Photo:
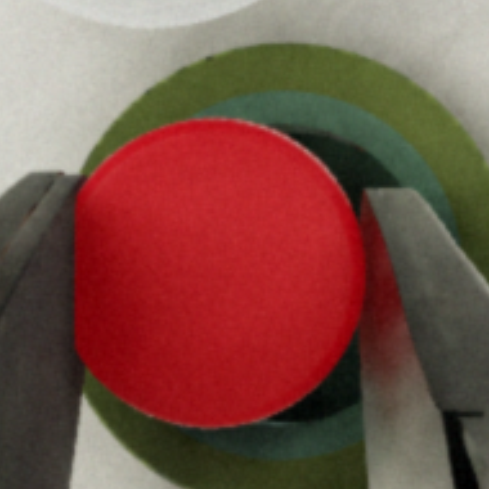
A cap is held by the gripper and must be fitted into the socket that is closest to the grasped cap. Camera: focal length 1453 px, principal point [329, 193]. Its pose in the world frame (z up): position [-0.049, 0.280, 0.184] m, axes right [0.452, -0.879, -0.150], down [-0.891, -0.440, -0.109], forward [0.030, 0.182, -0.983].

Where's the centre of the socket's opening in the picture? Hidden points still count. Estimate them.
[277, 272]
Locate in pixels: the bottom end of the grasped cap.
[215, 265]
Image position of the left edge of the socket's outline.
[131, 274]
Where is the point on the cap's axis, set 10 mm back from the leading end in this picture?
[211, 274]
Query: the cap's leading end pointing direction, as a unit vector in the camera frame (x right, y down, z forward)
[-0.03, -0.04, 1.00]
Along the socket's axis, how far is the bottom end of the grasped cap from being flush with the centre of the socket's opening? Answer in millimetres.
Hard to tell from nearly end-on: about 0 to 15 mm. A look from the side would help.
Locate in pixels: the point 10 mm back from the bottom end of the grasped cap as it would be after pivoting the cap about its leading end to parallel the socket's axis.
[193, 259]
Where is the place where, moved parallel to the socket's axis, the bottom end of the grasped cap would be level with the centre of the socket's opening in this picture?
[240, 271]
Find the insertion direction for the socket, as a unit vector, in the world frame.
[0.00, 0.00, -1.00]
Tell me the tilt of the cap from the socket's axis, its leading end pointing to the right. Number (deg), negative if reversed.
-10
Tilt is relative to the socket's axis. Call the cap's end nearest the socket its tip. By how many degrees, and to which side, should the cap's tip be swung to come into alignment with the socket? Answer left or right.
10 degrees, right
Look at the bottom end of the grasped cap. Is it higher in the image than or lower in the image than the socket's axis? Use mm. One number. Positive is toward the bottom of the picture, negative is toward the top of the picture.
-0.1
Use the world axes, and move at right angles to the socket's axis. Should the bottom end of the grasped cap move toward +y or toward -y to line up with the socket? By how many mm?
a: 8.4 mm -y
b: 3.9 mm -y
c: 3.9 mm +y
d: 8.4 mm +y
b
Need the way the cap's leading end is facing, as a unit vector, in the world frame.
[0.05, 0.23, -0.97]
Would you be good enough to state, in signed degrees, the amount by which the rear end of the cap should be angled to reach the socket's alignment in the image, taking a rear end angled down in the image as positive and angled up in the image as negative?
-8°
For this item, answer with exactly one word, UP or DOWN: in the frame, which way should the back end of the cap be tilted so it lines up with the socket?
UP
